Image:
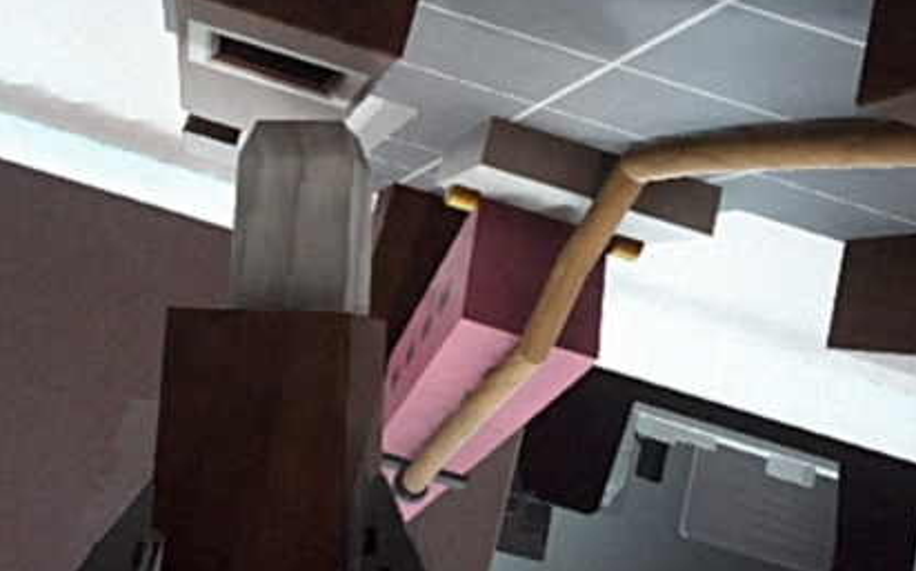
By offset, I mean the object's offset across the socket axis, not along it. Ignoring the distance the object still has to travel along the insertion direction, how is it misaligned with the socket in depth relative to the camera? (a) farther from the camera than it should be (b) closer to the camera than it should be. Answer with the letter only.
a

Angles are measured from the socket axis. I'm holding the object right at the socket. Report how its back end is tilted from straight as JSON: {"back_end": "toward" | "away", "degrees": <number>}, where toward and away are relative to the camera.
{"back_end": "toward", "degrees": 2}

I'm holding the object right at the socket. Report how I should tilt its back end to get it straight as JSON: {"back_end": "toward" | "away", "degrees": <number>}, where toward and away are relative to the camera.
{"back_end": "away", "degrees": 2}

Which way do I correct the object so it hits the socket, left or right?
left

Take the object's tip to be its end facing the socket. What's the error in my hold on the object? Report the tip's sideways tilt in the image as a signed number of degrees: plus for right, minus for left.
-14°

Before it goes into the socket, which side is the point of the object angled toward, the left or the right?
It's angled toward the left.

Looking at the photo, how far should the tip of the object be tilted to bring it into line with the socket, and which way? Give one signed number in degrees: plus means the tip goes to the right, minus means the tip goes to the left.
14°
